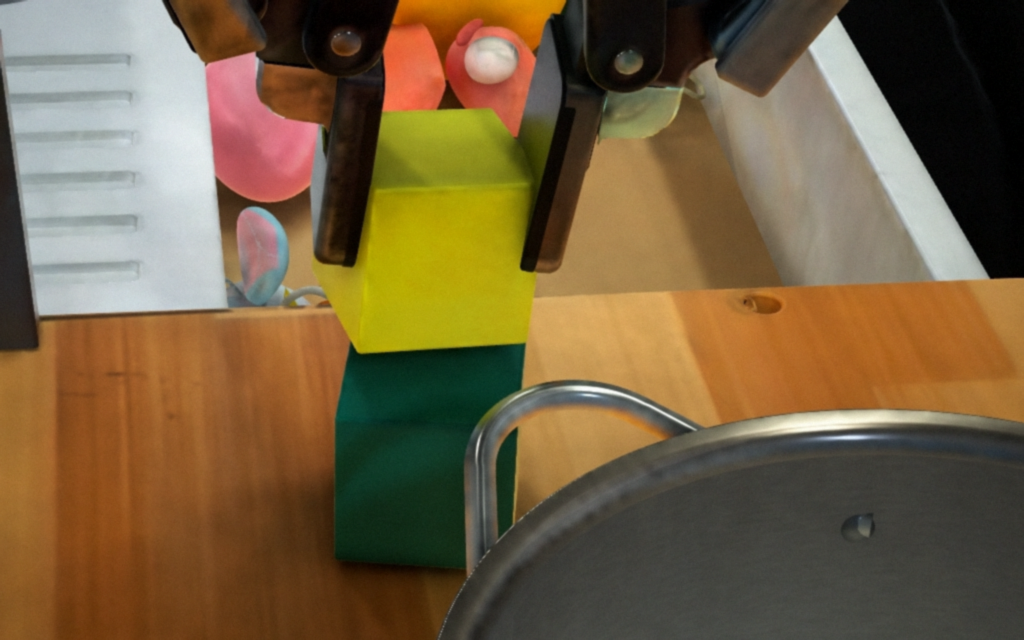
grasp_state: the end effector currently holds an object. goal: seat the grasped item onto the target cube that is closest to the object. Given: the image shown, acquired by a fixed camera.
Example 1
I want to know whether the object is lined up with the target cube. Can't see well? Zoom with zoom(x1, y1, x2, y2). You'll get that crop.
zoom(230, 130, 640, 540)
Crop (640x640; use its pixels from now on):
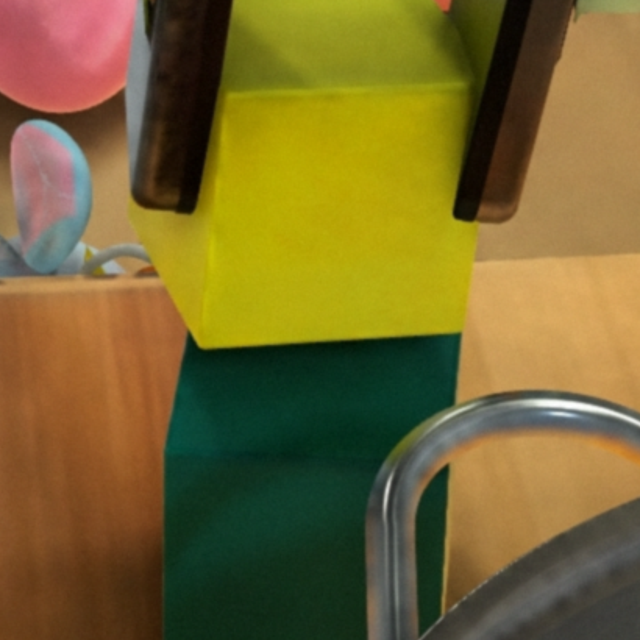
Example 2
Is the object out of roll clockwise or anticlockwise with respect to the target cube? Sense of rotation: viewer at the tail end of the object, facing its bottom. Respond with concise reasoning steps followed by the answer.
Across its bottom, its midline runs from (160, 283) to (421, 268)
Matched to the target cube, that would run from (156, 258) to (428, 293)
So it's rolled about 22° anticlockwise
=> anticlockwise
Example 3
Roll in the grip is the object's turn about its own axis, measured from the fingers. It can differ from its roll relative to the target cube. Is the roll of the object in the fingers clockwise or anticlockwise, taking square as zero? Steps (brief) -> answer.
Across its bottom, its midline runs from (160, 283) to (421, 268)
Square in the fingers, that would run from (156, 270) to (427, 282)
So it's rolled about 12° anticlockwise
=> anticlockwise
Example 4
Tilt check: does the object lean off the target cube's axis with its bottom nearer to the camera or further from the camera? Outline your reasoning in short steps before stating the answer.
Bottom at (292, 276)
20 mm back along its center line: (312, 106)
If it were straight, that would be at (296, 112)
The difference has a component of 7.0 px further from the camera
At about 4.85 px/mm, that's 7.0 / 4.85 = 1.4 mm
Its tail end leans asin(1.4 / 20) = 4° that way, so its bottom points nearer to the camera
=> nearer
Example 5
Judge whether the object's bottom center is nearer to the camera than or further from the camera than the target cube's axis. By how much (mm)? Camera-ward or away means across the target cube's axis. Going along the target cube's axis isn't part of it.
8.1 mm further
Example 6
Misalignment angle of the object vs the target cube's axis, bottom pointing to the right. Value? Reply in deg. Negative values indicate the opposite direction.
-4
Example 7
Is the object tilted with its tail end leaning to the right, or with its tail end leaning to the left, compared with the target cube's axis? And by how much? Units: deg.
4° right
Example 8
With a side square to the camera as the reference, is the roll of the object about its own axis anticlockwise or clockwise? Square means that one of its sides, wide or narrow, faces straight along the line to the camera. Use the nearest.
anticlockwise
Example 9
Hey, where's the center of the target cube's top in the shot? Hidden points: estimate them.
(317, 379)
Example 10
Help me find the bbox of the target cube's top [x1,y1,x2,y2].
[161, 294, 464, 469]
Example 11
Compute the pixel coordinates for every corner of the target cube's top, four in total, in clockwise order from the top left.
(192, 294), (464, 312), (450, 469), (161, 450)
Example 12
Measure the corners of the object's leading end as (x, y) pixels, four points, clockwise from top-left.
(125, 219), (379, 206), (465, 335), (198, 352)
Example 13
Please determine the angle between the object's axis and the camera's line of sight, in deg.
62
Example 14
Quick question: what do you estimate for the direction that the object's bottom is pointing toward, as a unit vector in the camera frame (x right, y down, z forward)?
[-0.12, 0.87, 0.47]
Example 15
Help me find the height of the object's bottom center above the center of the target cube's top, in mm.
7.6
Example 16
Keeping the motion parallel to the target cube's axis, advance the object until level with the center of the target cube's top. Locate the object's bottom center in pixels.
(291, 336)
